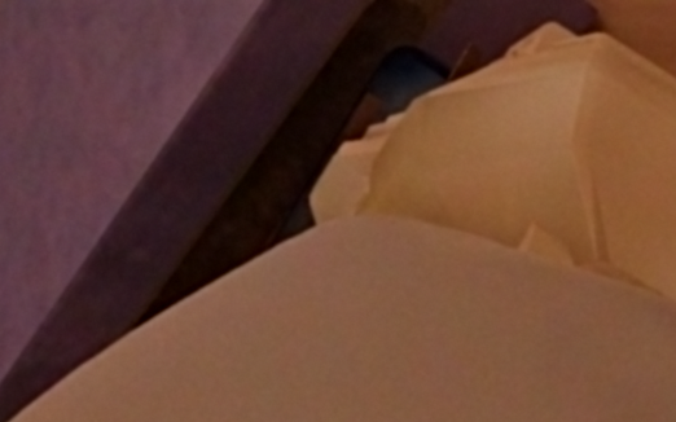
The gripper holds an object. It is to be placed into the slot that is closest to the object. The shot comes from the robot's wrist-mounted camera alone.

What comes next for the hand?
Tilt the object's rear end 8° to the left, pivoting on its leading end. Shift the object 2 mm to the right. Then guide it straight in.
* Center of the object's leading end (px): (291,229)
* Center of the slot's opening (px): (269,191)
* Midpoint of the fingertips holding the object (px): (423,322)
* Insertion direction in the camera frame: [-0.69, -0.68, 0.22]
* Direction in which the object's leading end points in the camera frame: [-0.79, -0.59, 0.18]
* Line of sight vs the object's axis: 70°
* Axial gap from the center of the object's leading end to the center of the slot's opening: 8 mm
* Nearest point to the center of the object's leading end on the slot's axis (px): (300,222)
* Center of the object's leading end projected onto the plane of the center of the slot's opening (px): (260,198)
